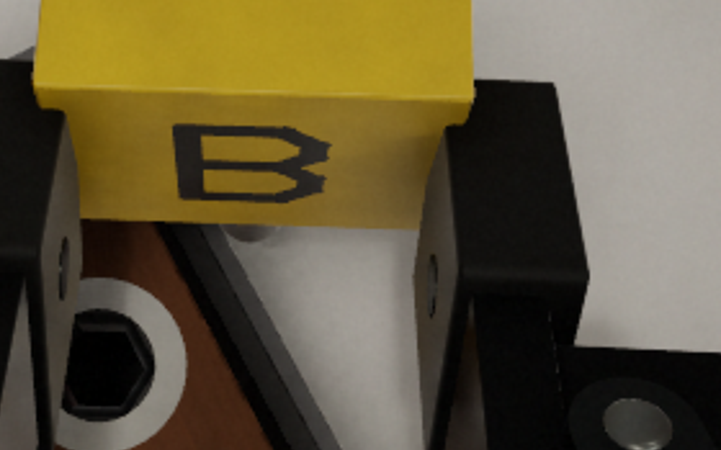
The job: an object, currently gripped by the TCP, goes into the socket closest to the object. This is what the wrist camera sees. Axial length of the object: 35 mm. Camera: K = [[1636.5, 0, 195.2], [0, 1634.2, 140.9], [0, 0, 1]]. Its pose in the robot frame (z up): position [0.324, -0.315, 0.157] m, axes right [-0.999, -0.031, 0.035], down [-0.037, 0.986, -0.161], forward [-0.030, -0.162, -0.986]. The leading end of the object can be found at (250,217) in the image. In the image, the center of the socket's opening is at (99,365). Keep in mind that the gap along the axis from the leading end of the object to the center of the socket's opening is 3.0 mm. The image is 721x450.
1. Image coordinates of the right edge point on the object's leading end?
(283,216)
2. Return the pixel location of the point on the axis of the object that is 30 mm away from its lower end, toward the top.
(253,59)
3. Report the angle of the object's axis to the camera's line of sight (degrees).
19 deg
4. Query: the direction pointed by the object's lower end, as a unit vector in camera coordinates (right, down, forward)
[0.02, 0.37, 0.93]
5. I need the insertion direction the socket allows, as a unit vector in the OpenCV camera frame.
[-0.04, 0.16, 0.99]
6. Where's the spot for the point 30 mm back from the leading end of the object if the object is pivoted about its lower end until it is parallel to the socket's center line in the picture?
(283,160)
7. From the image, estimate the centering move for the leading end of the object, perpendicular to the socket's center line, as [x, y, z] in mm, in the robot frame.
[11.6, 12.0, 0.0]
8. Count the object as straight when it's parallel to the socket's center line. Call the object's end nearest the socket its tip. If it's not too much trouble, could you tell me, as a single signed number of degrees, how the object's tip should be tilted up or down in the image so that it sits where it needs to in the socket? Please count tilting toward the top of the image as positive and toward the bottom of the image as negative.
+13°
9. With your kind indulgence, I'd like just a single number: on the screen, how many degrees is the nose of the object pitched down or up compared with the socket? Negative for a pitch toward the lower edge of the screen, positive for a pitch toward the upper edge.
-13°
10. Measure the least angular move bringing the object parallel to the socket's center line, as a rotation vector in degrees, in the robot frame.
[-12, -4, 0]
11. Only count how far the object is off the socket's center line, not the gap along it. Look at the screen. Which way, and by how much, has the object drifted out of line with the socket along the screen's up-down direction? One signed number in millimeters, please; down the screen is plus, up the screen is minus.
-11.7 mm
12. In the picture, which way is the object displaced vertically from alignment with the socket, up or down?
Up
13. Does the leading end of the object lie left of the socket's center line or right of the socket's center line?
right
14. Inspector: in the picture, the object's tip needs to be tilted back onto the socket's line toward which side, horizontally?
Left
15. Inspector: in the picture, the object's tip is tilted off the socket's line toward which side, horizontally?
Right
